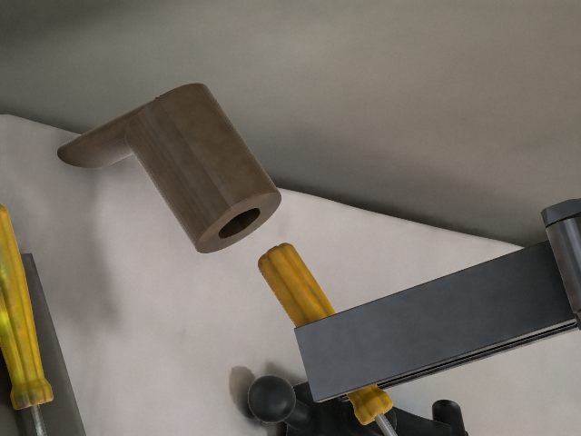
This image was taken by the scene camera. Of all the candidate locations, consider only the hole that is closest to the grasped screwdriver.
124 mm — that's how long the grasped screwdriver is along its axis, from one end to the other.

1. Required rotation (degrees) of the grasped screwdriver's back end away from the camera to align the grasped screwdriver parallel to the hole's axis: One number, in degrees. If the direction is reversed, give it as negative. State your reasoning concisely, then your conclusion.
If it were straight, the grasped screwdriver would be seen about 74° from end-on
It's seen about 74° from end-on
Its back end leans 74 - 74 = 0°
=> 0

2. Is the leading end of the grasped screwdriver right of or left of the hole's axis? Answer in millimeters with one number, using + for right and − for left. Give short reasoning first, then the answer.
Leading end at (271, 251), hole at (239, 223)
Gap along the axis ≈ 13.4 mm
Pushed straight in, it lands at (248, 216)
Its miss has a component of 11.2 px right
Scale that way ≈ 3.32 px/mm
Offset = 11.2 / 3.32 = 3.4 mm
=> 3.4

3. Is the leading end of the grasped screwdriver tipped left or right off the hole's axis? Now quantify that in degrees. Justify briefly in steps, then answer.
Leading end at (271, 251)
50 mm back along its center line: (363, 392)
If it were straight, that would be at (365, 390)
The difference has a component of 2.3 px left
At about 3.49 px/mm, that's 2.3 / 3.49 = 0.7 mm
Its back end leans asin(0.7 / 50) = 1° that way, so its leading end points right
=> Right, 1°
